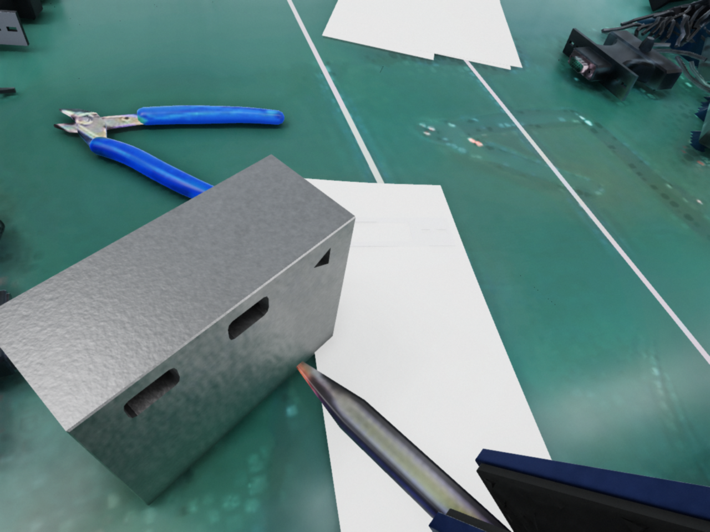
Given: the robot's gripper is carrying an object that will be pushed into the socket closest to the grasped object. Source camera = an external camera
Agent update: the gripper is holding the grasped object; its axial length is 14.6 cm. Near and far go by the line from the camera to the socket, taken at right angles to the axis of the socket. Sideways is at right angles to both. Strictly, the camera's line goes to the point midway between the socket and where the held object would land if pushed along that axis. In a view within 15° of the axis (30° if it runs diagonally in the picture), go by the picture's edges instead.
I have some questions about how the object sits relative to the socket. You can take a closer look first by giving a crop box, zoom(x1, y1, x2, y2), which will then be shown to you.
zoom(160, 240, 410, 490)
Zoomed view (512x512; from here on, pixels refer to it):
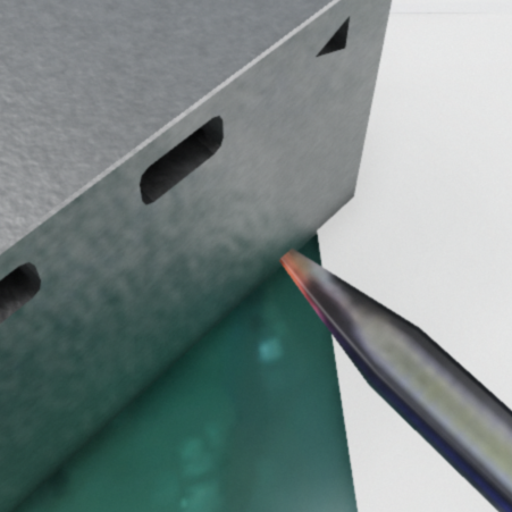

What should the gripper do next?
It's lined up and straight, so push it straight in.
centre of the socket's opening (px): [183, 160]
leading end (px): [286, 254]
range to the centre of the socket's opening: 14.6 cm
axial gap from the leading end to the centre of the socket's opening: 21.9 mm
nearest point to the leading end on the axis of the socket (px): [288, 257]
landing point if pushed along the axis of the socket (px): [179, 156]
